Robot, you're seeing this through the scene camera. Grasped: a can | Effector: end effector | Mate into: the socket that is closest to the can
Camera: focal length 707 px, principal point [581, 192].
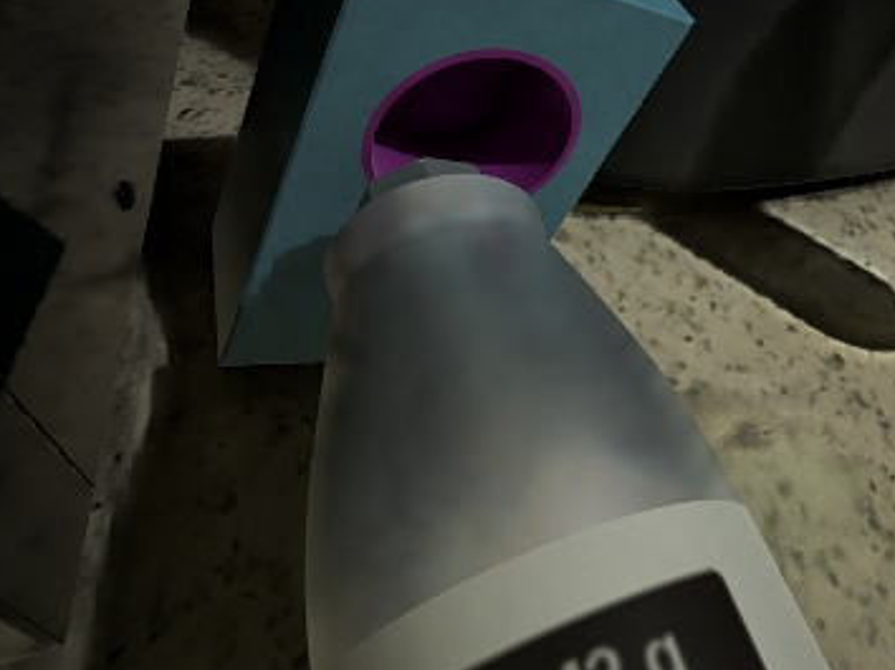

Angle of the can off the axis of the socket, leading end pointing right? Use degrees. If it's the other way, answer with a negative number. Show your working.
Leading end at [424, 209]
50 mm back along its center line: [509, 478]
If it were straight, that would be at [510, 478]
The difference has a component of 1.2 px left
At about 7.8 px/mm, that's 1.2 / 7.8 = 0.2 mm
Its back end leans asin(0.2 / 50) = 0° that way
=> 0
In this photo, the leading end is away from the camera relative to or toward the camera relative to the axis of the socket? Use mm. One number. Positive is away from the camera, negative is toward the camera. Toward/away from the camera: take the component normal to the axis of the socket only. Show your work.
Leading end at [424, 209], socket at [476, 143]
Gap along the axis ≈ 17.1 mm
Pushed straight in, it lands at [404, 146]
Its miss has a component of 21.3 px toward the camera
Scale that way ≈ 3.75 px/mm
Offset = 21.3 / 3.75 = 5.7 mm
=> -5.7
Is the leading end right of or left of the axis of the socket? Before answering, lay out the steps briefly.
Leading end at [424, 209], socket at [476, 143]
Gap along the axis ≈ 17.1 mm
Pushed straight in, it lands at [404, 146]
Its miss has a component of 68.3 px left
Scale that way ≈ 5.19 px/mm
Offset = 68.3 / 5.19 = 13.2 mm
=> Left
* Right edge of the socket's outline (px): [571, 110]
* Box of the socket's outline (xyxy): [371, 57, 572, 215]
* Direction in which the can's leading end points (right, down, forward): [-0.36, -0.69, 0.62]
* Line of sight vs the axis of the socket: 44°
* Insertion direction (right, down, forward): [-0.36, -0.69, 0.62]
